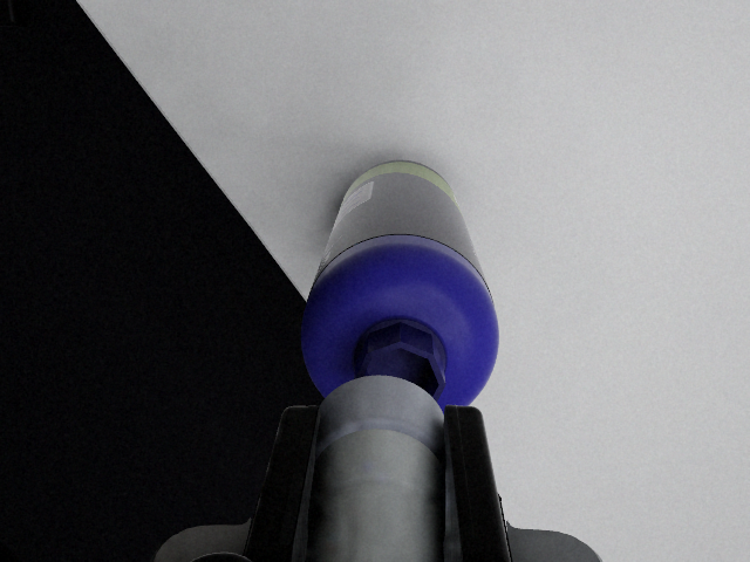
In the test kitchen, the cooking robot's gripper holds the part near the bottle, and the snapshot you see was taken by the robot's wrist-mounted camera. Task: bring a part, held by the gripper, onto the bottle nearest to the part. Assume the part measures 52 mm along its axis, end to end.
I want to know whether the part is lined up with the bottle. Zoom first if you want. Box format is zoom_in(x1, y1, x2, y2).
zoom_in(190, 232, 520, 562)
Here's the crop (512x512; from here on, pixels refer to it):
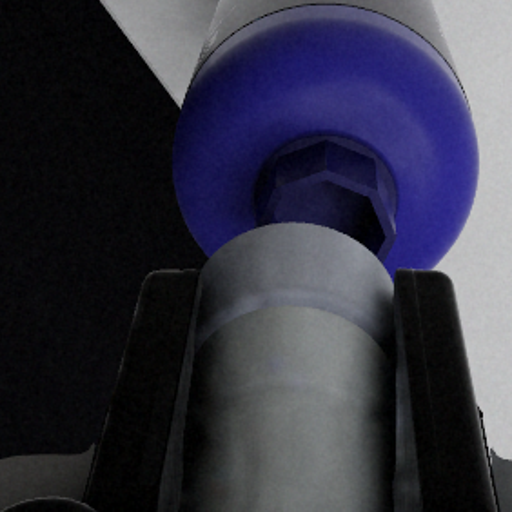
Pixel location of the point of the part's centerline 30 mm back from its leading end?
(287, 495)
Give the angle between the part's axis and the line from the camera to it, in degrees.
36 degrees
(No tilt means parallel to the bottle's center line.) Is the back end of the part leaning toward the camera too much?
No
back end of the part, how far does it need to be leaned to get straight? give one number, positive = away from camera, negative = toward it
-5°
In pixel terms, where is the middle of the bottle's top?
(324, 234)
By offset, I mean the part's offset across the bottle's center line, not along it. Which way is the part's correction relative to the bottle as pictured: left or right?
Right
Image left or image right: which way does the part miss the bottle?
Image left
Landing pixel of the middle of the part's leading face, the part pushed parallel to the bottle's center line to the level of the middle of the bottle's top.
(298, 230)
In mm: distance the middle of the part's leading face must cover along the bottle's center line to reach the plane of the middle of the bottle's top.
20.6 mm
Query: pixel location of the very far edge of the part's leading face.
(292, 391)
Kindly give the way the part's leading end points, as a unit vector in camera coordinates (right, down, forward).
[0.03, -0.40, 0.92]
